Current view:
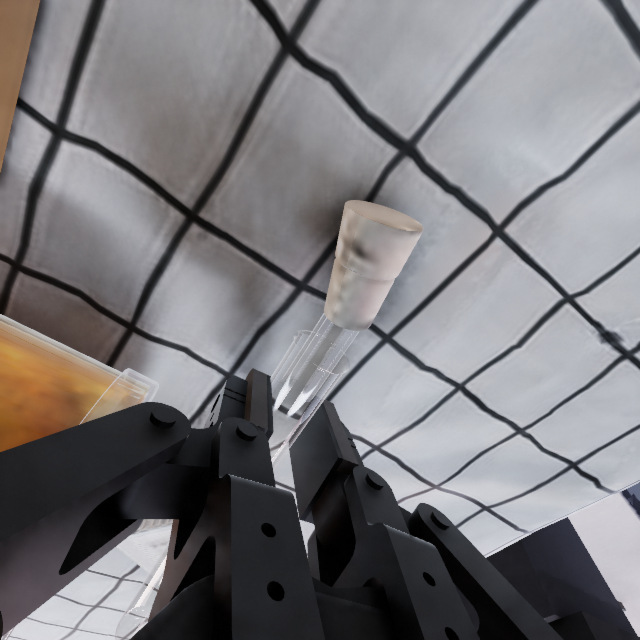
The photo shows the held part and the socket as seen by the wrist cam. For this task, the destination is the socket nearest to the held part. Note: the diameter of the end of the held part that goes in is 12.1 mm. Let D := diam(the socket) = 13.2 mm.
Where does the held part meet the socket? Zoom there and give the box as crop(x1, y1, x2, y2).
crop(230, 270, 380, 420)
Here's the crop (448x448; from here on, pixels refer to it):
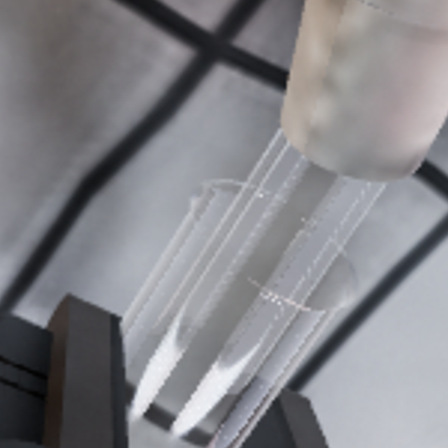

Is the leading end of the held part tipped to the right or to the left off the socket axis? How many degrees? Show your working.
Leading end at (337, 149)
30 mm back along its center line: (198, 357)
If it were straight, that would be at (261, 360)
The difference has a component of 58.8 px to the left
At about 8.67 px/mm, that's 58.8 / 8.67 = 6.8 mm
Its tail end leans asin(6.8 / 30) = 13° that way, so its leading end points to the right
Answer: 13° right

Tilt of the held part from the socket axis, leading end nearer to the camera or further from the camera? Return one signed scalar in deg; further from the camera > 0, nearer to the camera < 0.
9
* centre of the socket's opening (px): (349, 141)
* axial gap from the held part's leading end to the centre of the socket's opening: 2.3 mm
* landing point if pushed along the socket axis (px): (344, 131)
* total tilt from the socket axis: 16°
